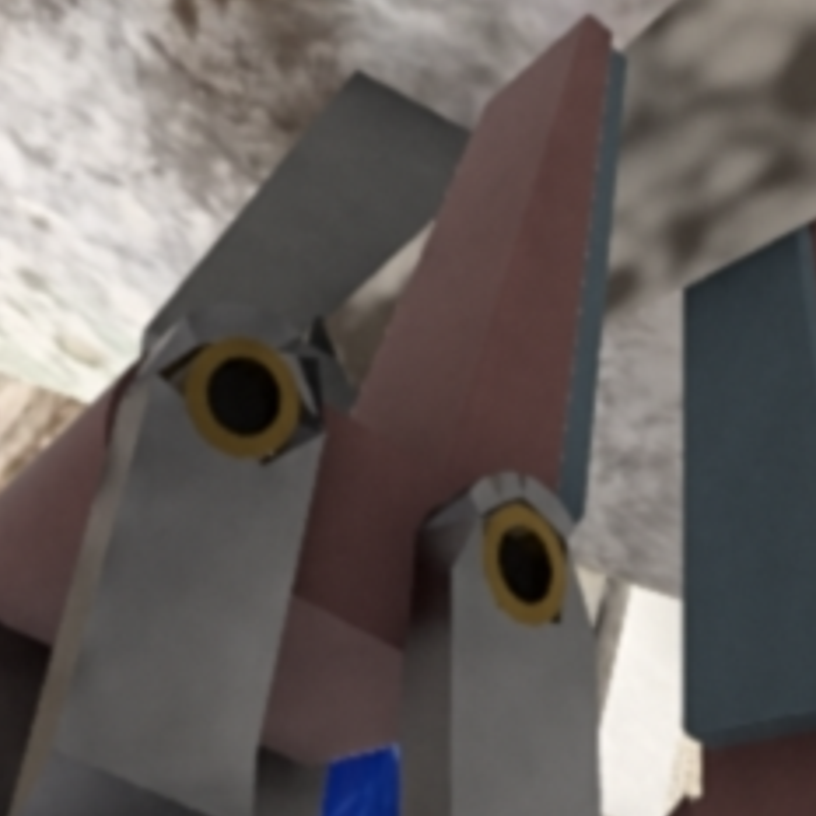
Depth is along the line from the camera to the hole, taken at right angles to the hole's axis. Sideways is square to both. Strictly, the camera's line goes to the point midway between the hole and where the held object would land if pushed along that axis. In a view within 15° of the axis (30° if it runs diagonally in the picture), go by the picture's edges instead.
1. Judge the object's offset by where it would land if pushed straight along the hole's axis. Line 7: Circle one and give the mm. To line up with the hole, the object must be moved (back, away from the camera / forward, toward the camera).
Back, away from the camera, 6.8 mm
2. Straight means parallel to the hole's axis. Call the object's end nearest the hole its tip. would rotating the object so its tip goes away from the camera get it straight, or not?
yes
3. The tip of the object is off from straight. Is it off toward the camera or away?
toward
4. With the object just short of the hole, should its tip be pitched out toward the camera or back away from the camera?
Back away from the camera
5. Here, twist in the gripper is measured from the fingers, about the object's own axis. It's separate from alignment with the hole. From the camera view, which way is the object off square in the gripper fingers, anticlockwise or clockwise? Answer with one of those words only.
clockwise
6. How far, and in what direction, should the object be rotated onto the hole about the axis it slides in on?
14 degrees counterclockwise
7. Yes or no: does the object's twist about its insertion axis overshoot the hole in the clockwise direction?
Yes
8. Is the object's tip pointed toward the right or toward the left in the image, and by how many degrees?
Toward the left, 18°
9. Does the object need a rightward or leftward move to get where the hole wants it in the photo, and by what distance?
Rightward, 3.1 mm
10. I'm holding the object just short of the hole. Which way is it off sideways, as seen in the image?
Left.
